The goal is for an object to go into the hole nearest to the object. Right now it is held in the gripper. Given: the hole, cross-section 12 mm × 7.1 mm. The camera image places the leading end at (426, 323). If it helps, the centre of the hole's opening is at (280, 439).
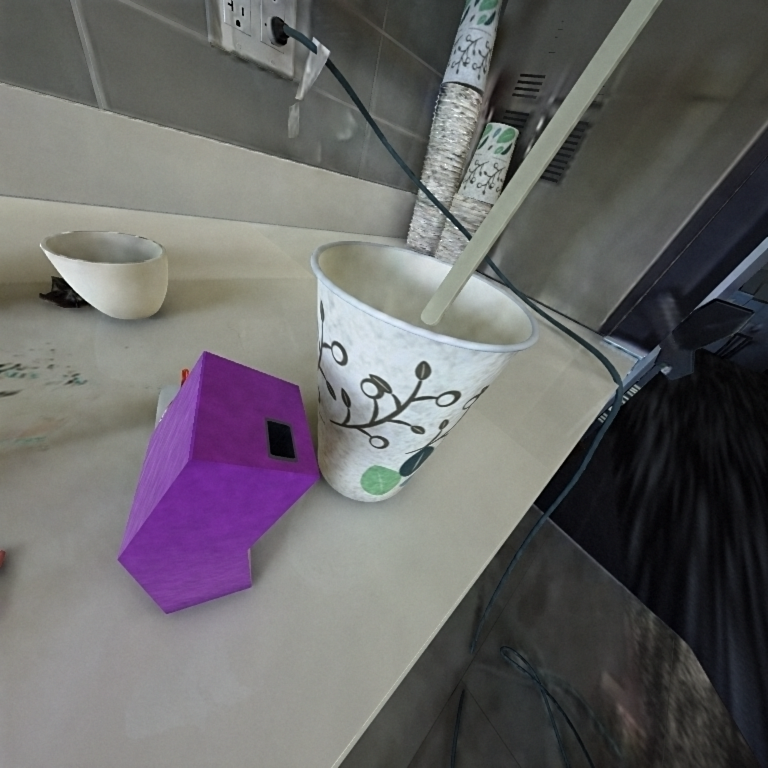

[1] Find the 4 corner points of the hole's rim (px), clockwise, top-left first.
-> (267, 420), (289, 426), (295, 458), (270, 454)
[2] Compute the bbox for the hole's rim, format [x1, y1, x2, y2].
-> [267, 420, 295, 458]
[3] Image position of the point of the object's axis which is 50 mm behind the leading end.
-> (567, 115)
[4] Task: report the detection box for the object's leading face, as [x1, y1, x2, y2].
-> [417, 318, 434, 329]
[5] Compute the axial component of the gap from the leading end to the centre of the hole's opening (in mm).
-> 48.9 mm
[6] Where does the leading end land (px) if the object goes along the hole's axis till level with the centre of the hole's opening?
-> (311, 447)
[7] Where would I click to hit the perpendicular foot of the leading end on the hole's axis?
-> (399, 300)
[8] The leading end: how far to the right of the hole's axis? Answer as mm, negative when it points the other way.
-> 8.1
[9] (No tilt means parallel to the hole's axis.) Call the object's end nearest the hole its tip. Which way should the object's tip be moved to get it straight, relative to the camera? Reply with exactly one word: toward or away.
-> away
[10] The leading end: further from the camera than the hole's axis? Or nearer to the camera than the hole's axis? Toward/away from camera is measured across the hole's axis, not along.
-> further
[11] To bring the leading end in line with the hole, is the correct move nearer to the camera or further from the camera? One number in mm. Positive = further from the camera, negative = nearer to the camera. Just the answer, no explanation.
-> -5.6
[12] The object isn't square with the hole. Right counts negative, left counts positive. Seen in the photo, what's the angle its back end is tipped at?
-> 8°
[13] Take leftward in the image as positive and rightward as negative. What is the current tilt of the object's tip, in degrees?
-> -8°
